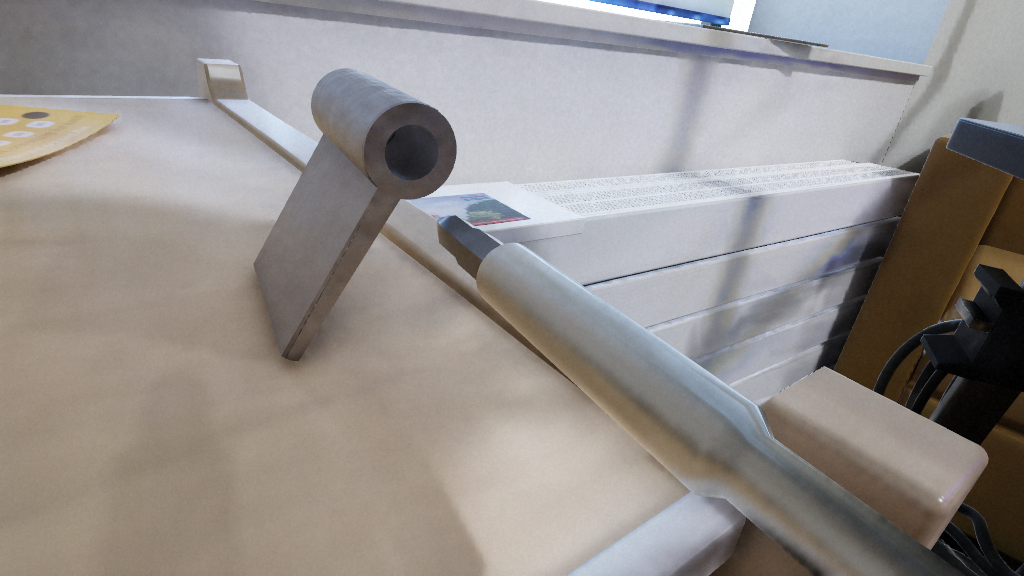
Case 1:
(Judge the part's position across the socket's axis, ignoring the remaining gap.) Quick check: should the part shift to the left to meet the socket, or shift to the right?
It should shift to the right.

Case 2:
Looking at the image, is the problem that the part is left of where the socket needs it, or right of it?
It's left of it.

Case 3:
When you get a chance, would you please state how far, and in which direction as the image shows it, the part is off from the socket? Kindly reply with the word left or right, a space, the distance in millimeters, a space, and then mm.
left 1 mm

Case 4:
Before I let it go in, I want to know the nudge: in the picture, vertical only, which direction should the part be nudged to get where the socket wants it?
Up

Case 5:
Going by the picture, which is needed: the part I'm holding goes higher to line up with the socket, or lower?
higher
